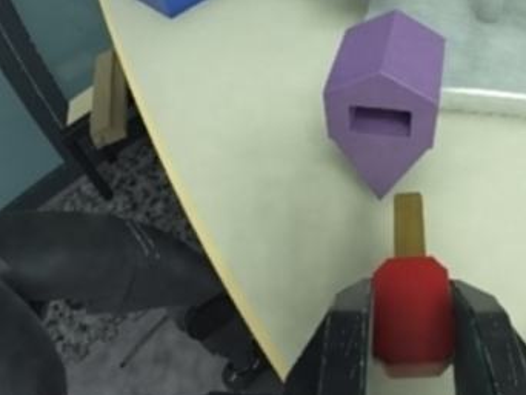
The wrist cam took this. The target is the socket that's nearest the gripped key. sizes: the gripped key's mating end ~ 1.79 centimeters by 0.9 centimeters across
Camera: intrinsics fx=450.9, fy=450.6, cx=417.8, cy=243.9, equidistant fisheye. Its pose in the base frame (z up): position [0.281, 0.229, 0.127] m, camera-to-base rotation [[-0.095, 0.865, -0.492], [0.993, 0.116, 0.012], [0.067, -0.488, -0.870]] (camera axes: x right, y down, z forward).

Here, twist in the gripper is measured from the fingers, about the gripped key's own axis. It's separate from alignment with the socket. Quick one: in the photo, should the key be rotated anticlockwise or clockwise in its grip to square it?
It should be rotated clockwise in its grip.
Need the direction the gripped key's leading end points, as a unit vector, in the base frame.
[-0.98, -0.12, -0.18]
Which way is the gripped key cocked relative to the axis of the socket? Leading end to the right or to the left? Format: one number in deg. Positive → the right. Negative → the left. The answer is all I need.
-6
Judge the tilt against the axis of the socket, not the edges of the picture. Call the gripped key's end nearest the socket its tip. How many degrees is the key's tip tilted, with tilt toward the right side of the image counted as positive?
-6°
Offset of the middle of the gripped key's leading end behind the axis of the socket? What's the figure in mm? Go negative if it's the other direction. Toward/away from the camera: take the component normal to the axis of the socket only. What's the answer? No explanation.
-4
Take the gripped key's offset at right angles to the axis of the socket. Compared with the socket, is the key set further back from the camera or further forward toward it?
Further forward
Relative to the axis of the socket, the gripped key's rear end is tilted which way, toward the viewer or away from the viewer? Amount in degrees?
11° toward
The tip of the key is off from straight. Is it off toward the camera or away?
away
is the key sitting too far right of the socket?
yes
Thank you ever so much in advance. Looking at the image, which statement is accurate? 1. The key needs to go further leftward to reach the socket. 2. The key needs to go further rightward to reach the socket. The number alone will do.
1
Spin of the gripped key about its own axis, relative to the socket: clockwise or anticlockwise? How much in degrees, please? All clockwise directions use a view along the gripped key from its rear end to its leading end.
6° anticlockwise
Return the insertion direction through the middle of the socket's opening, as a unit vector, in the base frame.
[-1.00, 0.00, 0.00]
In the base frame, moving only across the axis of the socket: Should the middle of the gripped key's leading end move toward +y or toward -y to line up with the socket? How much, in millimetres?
14 mm -y
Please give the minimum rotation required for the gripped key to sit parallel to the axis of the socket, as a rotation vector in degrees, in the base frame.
[0, 10, -7]
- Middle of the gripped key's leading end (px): (407, 194)
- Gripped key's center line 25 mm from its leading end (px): (410, 255)
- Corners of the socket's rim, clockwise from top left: (348, 105), (412, 111), (409, 138), (350, 131)
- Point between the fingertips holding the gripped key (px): (410, 285)
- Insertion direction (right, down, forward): [0.10, -0.87, 0.49]
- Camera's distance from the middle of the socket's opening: 16.9 cm
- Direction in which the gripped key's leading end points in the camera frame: [-0.04, -0.77, 0.64]
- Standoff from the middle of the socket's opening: 33 mm
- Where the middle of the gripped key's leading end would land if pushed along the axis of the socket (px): (417, 120)
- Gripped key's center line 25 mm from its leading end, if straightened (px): (398, 263)
